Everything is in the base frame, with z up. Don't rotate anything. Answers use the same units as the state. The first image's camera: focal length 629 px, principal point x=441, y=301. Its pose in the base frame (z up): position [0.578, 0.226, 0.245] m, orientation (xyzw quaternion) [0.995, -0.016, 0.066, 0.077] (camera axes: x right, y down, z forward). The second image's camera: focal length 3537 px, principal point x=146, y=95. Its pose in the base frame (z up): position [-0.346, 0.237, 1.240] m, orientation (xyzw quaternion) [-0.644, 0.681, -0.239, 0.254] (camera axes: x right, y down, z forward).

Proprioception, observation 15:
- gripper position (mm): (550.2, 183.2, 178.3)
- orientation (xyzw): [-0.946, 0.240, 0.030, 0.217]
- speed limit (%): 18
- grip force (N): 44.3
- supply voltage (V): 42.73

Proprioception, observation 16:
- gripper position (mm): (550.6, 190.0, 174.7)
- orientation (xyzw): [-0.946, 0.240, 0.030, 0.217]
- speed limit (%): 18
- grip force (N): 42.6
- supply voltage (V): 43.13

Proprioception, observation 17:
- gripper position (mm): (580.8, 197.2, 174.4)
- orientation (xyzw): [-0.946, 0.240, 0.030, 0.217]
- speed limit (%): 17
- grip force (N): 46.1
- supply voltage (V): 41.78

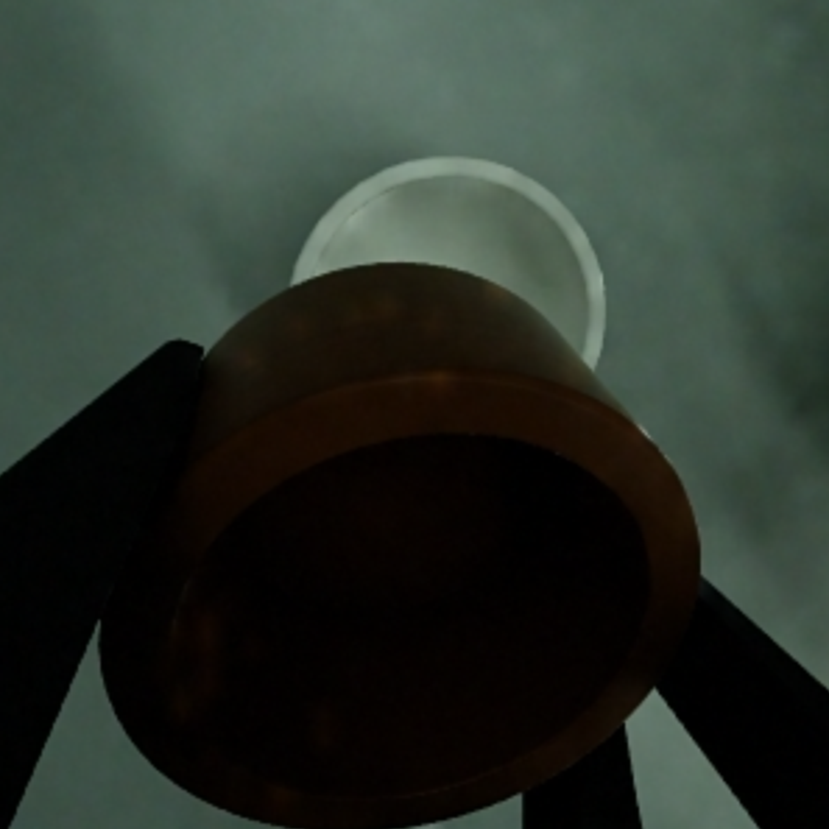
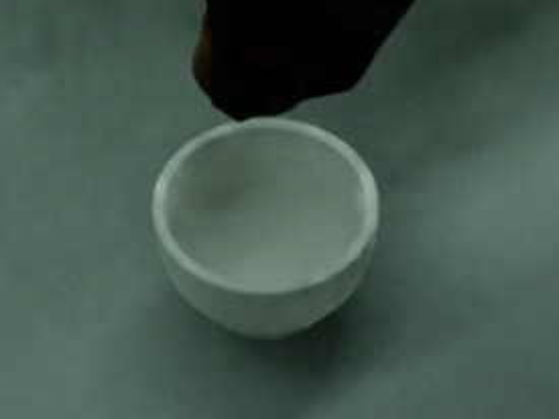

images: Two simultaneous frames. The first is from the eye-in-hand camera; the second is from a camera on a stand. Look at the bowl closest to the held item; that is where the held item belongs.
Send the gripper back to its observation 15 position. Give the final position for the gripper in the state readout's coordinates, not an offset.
(550.2, 183.2, 178.3)
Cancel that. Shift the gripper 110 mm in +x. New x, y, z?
(690.8, 197.2, 174.4)
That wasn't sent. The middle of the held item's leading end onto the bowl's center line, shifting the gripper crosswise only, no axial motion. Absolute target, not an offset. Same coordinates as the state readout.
(605.1, 190.8, 174.4)
